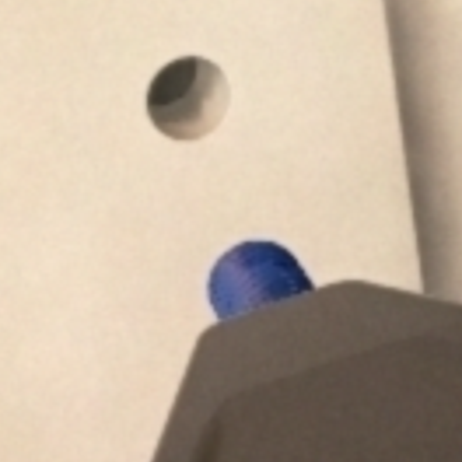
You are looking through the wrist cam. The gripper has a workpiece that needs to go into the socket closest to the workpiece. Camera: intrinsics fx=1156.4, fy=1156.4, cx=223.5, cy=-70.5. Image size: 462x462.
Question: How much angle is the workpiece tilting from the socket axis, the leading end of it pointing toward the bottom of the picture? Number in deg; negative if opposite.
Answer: -1
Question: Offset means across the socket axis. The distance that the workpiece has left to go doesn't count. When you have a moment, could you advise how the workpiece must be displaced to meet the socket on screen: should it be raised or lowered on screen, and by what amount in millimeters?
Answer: Raised, 8.4 mm
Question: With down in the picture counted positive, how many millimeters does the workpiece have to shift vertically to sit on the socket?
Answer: -8.4 mm
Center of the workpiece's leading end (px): [253, 281]
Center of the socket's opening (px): [189, 99]
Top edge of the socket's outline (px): [189, 57]
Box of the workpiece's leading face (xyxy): [207, 236, 299, 326]
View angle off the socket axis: 22 degrees
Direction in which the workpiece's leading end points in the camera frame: [-0.24, -0.15, 0.96]
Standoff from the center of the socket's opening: 26.4 mm
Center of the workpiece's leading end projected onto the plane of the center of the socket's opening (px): [177, 176]
